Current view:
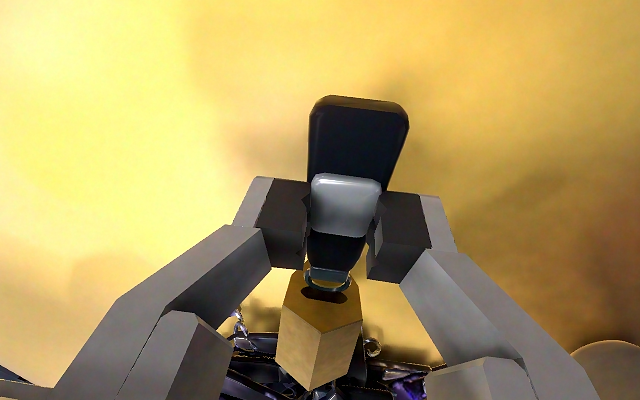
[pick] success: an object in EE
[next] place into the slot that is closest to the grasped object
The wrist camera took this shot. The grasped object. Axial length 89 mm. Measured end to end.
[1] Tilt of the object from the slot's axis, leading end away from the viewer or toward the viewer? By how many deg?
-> 26° away
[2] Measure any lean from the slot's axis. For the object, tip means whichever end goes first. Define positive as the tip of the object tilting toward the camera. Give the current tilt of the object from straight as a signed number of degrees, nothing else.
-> -26
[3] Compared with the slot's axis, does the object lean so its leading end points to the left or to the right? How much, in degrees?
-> 0°
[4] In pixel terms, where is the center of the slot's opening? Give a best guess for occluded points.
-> (324, 294)
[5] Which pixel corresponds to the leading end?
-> (325, 290)
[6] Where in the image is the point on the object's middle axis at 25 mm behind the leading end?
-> (330, 265)
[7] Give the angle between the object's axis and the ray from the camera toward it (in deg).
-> 22
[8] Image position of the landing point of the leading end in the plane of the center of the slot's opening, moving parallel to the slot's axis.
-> (324, 294)
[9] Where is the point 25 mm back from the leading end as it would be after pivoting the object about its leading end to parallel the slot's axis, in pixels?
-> (334, 245)
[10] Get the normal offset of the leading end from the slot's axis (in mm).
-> 0.1
